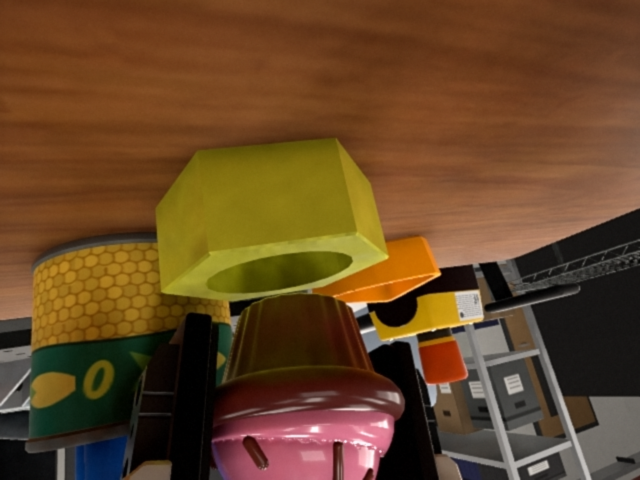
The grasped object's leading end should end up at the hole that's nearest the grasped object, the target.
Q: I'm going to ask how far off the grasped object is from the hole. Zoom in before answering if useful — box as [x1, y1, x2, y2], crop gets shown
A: [130, 160, 450, 480]
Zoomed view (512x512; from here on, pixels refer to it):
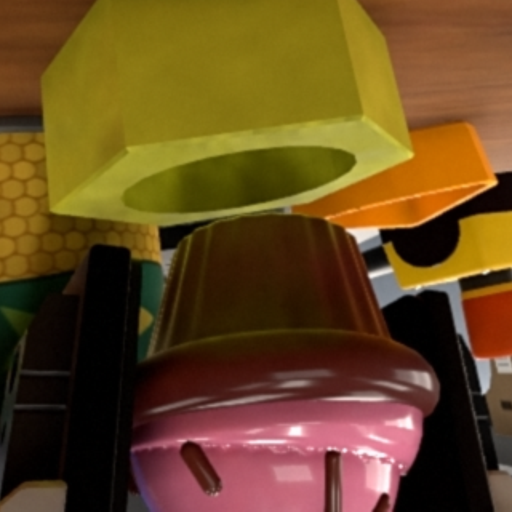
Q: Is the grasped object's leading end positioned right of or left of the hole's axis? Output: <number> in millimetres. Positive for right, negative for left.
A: 2
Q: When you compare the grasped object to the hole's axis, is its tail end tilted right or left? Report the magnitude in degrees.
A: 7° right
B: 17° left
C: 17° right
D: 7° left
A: D
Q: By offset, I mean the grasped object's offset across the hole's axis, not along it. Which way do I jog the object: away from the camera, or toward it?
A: toward
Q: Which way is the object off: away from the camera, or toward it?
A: away
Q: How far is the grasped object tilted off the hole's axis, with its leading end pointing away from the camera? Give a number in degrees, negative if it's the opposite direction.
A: 16
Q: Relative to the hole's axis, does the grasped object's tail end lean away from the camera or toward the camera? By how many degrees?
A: toward, 16°
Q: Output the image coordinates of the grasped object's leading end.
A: (266, 251)
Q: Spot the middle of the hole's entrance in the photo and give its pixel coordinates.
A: (242, 184)
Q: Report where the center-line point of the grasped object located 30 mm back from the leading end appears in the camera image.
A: (275, 433)
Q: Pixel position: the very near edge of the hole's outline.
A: (235, 152)
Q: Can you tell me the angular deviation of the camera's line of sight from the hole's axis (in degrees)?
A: 77°
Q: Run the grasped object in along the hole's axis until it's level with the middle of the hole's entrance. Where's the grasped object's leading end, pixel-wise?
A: (256, 192)
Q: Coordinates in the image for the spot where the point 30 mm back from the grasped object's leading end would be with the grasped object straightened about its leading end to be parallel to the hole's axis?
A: (297, 429)
